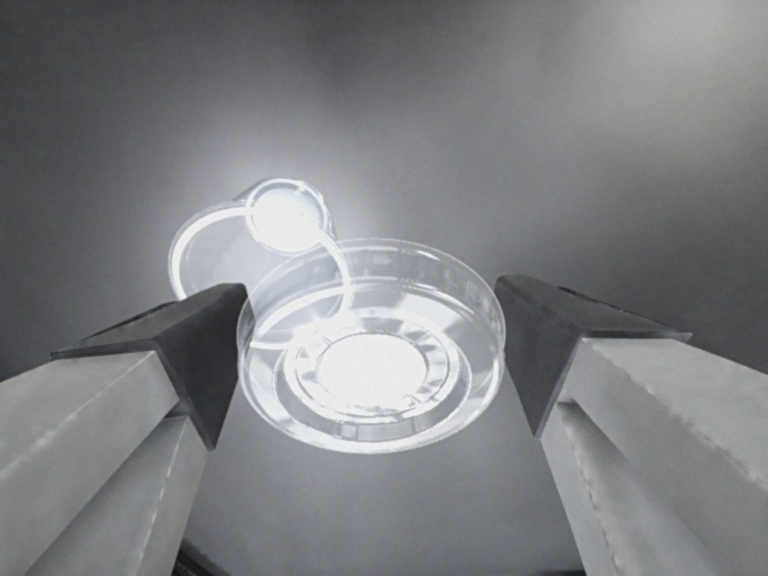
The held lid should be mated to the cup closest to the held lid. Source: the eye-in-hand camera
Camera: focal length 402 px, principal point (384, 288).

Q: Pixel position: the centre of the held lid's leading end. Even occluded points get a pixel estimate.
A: (372, 352)

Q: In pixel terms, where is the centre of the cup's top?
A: (263, 287)

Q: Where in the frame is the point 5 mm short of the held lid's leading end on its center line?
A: (372, 374)

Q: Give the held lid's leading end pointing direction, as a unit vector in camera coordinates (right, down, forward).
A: [-0.03, -0.61, 0.79]

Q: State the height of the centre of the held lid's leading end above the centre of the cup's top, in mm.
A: 26 mm

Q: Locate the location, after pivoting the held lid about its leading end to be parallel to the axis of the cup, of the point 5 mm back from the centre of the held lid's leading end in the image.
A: (372, 373)

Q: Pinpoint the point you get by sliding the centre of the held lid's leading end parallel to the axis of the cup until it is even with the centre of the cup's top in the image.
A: (371, 268)

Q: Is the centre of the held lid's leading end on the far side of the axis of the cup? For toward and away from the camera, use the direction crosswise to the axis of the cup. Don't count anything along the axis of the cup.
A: no

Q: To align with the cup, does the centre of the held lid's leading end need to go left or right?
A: left

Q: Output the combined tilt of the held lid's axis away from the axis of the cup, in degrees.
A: 0°
